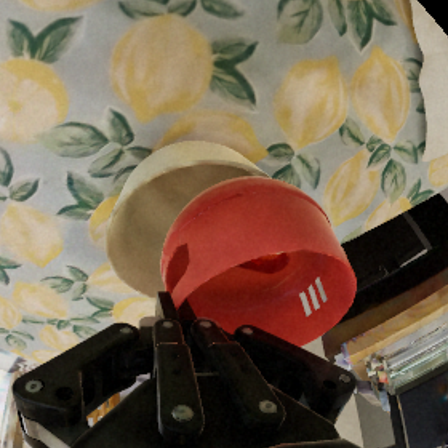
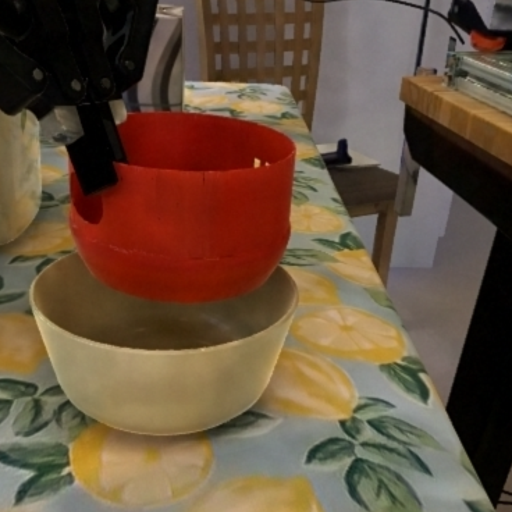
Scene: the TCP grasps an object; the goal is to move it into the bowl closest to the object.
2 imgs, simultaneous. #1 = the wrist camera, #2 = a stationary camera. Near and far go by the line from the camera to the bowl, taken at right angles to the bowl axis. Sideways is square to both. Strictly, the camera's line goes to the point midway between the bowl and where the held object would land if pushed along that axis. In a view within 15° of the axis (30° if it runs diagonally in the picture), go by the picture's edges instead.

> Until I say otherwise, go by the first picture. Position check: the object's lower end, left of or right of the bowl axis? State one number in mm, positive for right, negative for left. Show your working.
Leading end at [241, 238], bowl at [203, 248]
Gap along the axis ≈ 2.0 mm
Pushed straight in, it lands at [241, 236]
Its miss has a component of 39.2 px right
Scale that way ≈ 1.33 px/mm
Offset = 39.2 / 1.33 = 29.5 mm
Final answer: 29.5
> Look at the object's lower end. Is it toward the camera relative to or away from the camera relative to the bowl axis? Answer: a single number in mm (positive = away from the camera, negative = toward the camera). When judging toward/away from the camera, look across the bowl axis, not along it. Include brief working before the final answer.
The first picture: leading end at [241, 238], bowl at [203, 248]
The second picture: leading end at [180, 262], bowl at [165, 286]
Let g be the gap along the axis, d the offset away from the first picture's camera, and s the offset to the right in the first picture
s ≈ 29.4 mm
In the first picture it looks -1.2 mm out along the axis: 0.71 g + 0.7 d - 0.06 s = -1.2
In the second picture it looks 13.7 mm out along the axis: 0.91 g - 0.13 d + 0.4 s = 13.7
Solving: g = 2.0 mm, d = -1.2 mm
Final answer: -1.2
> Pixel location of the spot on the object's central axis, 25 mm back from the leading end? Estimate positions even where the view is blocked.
[250, 264]
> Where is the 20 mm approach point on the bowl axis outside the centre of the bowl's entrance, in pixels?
[207, 268]
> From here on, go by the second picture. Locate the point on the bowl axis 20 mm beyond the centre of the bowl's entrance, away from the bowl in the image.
[165, 251]
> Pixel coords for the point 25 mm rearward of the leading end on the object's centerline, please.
[181, 220]
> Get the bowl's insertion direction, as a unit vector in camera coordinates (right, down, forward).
[-0.03, 0.82, 0.57]
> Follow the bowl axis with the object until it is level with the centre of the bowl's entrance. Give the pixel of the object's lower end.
[180, 265]
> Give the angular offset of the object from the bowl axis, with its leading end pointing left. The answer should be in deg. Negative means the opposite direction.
1
